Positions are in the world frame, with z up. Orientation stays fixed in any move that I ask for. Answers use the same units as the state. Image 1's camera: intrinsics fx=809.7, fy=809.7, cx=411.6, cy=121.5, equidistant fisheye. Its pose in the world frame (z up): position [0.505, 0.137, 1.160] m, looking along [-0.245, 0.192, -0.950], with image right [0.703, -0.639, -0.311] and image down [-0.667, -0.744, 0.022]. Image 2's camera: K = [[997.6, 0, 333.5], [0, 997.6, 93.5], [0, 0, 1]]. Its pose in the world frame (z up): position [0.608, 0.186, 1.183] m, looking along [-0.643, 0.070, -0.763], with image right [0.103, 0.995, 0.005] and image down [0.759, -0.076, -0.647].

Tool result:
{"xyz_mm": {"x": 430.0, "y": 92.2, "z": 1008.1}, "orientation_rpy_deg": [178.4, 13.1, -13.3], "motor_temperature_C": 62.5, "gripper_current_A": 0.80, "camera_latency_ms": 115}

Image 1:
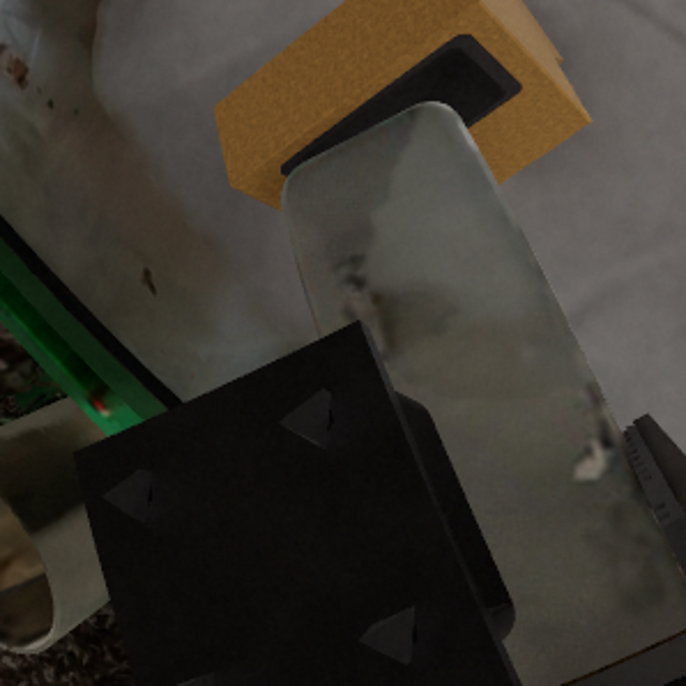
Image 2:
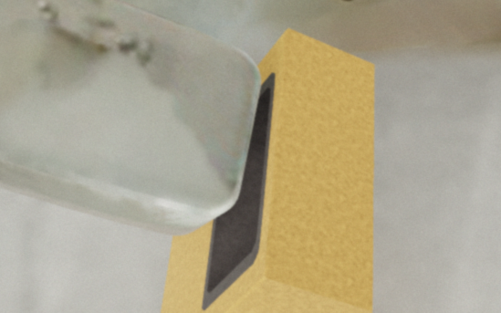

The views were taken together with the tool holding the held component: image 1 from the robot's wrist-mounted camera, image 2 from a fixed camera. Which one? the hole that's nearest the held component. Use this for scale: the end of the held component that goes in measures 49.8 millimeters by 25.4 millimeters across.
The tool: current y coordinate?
92.2 mm

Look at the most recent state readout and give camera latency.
115 ms

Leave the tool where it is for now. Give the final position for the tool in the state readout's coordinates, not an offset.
{"x": 430.0, "y": 92.2, "z": 1008.1}
